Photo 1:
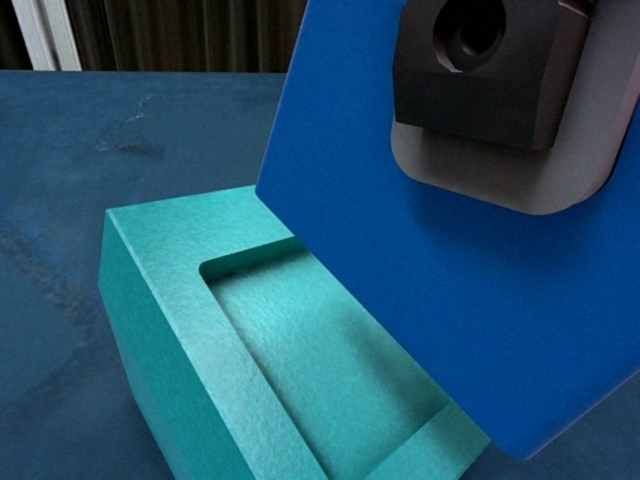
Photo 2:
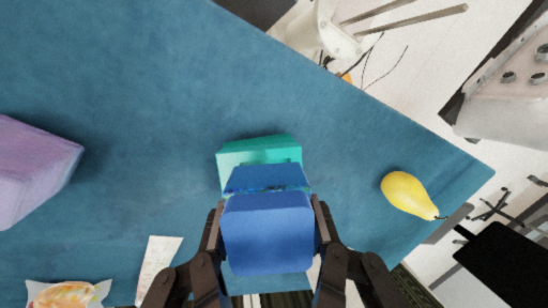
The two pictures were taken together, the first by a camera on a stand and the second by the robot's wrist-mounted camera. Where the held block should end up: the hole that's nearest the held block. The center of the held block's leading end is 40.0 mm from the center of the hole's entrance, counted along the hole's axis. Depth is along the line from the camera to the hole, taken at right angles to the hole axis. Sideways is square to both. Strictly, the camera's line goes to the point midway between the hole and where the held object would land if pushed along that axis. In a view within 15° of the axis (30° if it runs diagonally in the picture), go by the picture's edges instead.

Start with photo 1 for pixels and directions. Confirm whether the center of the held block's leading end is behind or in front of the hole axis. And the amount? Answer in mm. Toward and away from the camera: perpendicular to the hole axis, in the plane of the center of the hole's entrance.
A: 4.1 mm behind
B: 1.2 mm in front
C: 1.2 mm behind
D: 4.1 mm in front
D
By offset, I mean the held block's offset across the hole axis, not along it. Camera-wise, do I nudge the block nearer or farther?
farther
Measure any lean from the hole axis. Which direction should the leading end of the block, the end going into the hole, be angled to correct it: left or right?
left
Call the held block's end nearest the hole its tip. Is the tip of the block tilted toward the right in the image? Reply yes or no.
yes
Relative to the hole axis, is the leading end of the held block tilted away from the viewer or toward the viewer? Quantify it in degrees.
Toward, 3°
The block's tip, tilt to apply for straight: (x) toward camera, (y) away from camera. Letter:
y
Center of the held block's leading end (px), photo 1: (454, 255)
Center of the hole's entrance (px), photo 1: (351, 319)
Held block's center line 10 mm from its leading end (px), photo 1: (478, 218)
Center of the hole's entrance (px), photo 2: (267, 184)
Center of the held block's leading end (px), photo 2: (269, 192)
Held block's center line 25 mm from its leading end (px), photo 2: (269, 208)
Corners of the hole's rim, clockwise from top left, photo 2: (238, 162), (291, 157), (294, 204), (245, 209)
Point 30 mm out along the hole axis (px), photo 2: (267, 195)
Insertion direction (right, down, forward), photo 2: [-0.05, -0.23, 0.97]
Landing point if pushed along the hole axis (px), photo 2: (268, 177)
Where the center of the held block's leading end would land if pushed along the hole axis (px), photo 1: (367, 348)
